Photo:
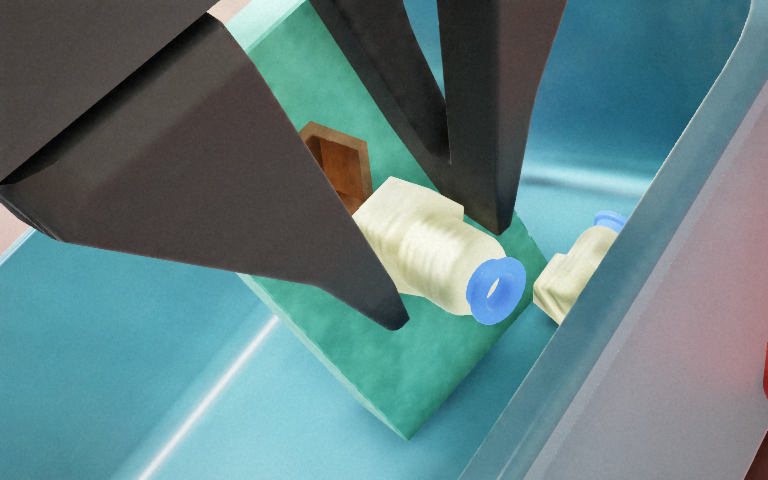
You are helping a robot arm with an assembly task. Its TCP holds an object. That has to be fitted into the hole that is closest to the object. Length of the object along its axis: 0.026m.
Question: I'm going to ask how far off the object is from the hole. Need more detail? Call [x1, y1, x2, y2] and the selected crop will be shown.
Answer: [200, 40, 530, 370]
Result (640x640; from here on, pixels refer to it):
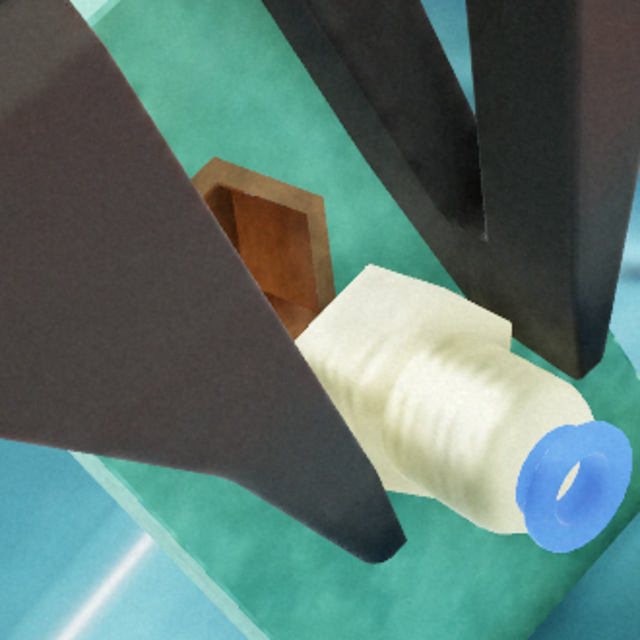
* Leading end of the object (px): (366, 361)
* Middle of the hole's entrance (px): (233, 287)
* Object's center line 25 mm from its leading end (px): (578, 486)
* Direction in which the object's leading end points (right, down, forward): [-0.63, -0.39, 0.67]
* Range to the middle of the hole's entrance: 15.2 cm
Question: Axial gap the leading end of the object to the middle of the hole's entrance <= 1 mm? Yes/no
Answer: No
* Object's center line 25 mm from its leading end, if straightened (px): (548, 443)
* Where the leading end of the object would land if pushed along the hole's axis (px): (256, 312)
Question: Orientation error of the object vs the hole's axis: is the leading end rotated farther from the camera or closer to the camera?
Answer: Closer
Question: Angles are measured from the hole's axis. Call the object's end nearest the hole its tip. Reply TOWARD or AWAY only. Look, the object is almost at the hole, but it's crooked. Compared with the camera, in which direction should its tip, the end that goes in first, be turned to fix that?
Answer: AWAY
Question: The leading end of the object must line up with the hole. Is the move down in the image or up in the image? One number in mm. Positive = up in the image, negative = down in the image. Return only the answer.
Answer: 1.3
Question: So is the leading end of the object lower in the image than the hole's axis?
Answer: Yes
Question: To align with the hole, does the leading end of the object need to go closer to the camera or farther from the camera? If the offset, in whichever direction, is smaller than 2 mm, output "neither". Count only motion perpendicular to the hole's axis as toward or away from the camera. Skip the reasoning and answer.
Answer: Closer
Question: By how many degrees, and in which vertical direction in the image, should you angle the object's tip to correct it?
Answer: 5° down
